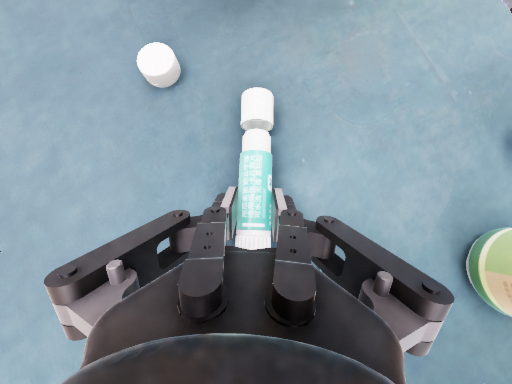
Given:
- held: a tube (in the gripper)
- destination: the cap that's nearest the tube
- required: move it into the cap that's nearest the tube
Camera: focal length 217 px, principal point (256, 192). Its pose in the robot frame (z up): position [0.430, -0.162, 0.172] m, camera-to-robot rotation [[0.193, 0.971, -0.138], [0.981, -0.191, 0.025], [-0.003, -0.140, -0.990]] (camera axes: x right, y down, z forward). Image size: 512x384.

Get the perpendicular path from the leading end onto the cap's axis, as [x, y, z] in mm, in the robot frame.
[0.0, -0.1, -2.8]
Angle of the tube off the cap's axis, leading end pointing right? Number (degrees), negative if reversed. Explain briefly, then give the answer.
Leading end at (256, 134)
50 mm back along its center line: (254, 199)
If it were straight, that would be at (255, 200)
The difference has a component of 0.9 px left
At about 1.39 px/mm, that's 0.9 / 1.39 = 0.6 mm
Its back end leans asin(0.6 / 50) = 1° that way, so its leading end points right
=> +1
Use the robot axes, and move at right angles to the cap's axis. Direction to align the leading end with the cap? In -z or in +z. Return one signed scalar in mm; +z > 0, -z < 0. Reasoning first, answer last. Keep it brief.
Move right ≈ -0.1 mm, along [0.21, 0.98, -0.01]
Move away from the camera ≈ 2.8 mm, along [0.00, -0.01, -1.00]
z: -0.1 × -0.01 + 2.8 × -1.0 = -2.8 mm
=> -2.8
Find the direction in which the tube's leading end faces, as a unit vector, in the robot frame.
[-0.97, 0.22, -0.04]
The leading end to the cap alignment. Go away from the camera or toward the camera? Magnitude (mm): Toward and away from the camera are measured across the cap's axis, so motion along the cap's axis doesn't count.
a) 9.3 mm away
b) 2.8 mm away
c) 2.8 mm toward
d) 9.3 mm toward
b
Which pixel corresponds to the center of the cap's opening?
(256, 126)
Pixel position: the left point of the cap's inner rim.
(242, 126)
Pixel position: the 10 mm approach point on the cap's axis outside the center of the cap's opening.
(256, 138)
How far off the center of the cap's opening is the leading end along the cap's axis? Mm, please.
7.5 mm
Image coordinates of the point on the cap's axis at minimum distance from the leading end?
(256, 135)
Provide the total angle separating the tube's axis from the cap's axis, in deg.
2 degrees
